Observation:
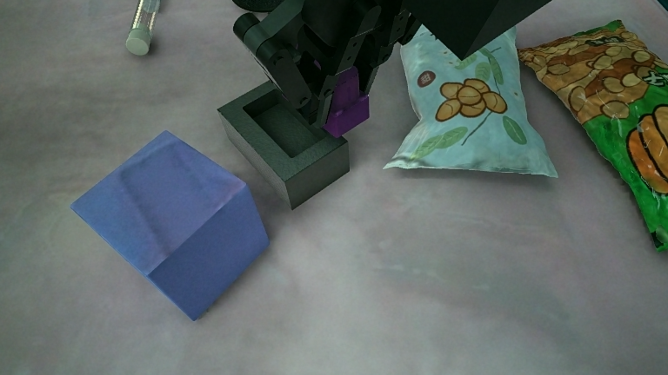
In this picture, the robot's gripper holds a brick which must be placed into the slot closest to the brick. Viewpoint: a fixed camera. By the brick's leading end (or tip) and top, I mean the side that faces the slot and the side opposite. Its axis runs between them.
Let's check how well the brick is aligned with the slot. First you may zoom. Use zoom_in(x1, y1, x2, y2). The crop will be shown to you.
zoom_in(120, 0, 440, 320)
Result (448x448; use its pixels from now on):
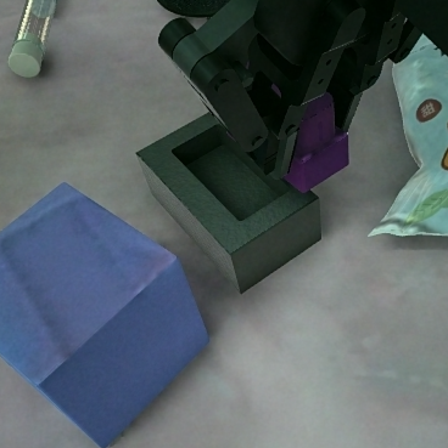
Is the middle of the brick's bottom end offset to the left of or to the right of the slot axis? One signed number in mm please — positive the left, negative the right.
-30.4
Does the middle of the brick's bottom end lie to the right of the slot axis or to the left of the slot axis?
right
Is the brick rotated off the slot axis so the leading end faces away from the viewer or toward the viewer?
toward
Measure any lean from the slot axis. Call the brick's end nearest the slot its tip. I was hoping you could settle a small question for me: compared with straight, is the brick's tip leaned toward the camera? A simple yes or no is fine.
Yes
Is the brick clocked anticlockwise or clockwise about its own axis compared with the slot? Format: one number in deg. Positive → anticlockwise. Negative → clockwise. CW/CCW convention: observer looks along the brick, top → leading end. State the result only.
2
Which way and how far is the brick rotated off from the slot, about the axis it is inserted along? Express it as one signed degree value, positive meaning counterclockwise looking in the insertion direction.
+2°
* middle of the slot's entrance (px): [228, 169]
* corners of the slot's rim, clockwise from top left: [170, 150], [218, 123], [291, 189], [240, 222]
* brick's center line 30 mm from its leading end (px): [279, 98]
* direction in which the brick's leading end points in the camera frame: [0.08, 0.64, 0.77]
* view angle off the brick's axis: 51°
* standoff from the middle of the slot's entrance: 6.3 mm
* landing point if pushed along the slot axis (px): [287, 157]
